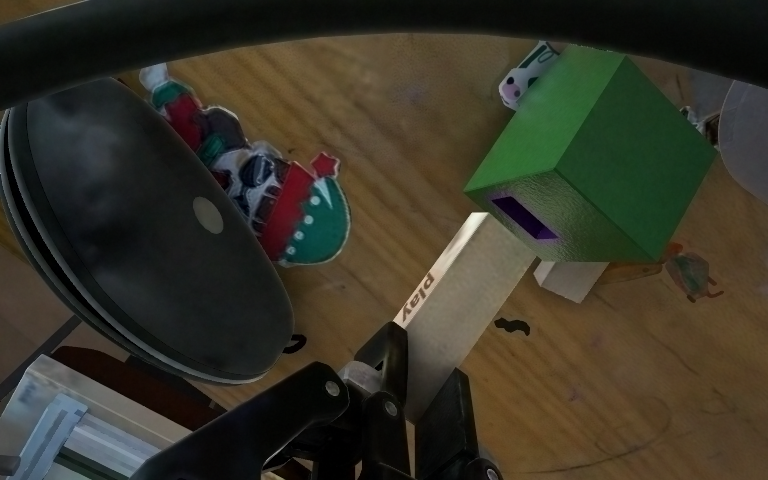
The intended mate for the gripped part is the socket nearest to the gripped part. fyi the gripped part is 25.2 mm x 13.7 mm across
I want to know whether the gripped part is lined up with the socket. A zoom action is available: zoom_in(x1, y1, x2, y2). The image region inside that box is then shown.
zoom_in(340, 90, 670, 420)
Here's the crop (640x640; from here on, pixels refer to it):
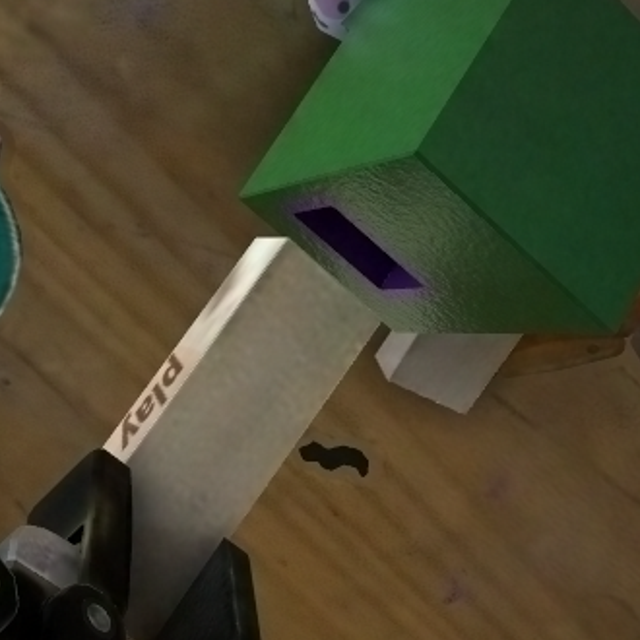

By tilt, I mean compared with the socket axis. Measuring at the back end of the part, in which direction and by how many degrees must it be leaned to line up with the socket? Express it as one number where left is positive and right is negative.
-3°

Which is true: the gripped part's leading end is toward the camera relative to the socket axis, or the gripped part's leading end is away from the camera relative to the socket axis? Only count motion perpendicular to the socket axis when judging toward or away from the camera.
toward

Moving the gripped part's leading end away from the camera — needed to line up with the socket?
yes

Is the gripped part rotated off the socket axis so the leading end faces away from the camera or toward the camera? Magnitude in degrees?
toward, 5°

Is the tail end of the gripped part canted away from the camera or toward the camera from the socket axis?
away
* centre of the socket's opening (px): [357, 249]
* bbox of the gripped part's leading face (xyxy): [255, 235, 384, 320]
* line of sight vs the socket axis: 67°
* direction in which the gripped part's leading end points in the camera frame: [0.60, -0.79, 0.13]
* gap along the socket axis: 14.7 mm
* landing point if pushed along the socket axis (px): [357, 216]
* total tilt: 5°
